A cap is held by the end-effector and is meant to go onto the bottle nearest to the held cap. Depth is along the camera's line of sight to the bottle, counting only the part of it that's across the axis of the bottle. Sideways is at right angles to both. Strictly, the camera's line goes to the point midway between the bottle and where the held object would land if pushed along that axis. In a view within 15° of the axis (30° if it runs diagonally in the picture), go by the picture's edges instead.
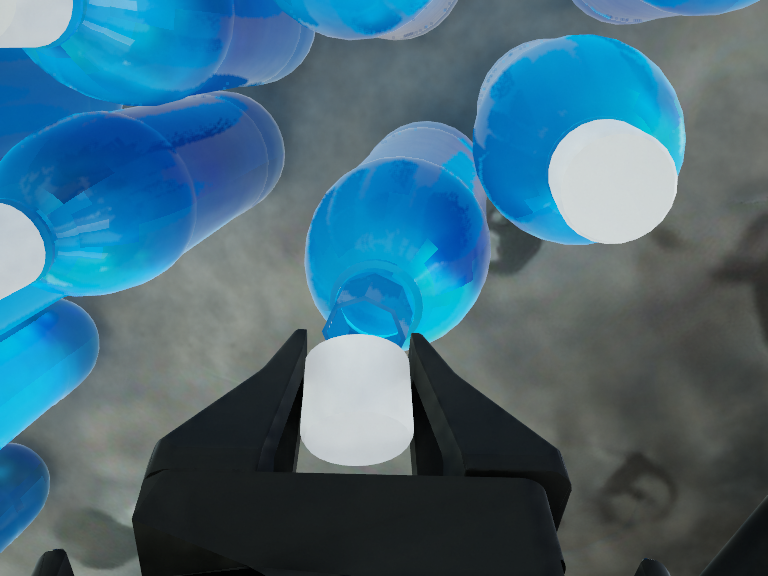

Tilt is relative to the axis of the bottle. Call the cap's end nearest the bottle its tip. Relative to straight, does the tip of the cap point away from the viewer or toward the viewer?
toward
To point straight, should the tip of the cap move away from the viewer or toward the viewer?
away
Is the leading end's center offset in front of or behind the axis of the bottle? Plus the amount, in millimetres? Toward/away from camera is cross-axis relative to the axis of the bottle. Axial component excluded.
6.3 mm behind
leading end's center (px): (356, 367)
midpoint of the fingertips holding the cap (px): (358, 347)
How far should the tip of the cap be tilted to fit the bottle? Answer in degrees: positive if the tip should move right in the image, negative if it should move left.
+18°
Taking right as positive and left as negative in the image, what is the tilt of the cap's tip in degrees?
-18°
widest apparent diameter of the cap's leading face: 105 px
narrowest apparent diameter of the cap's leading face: 62 px
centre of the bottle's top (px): (363, 335)
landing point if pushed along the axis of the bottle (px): (361, 354)
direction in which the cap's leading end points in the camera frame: [-0.03, -0.73, 0.68]
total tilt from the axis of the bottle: 29 degrees
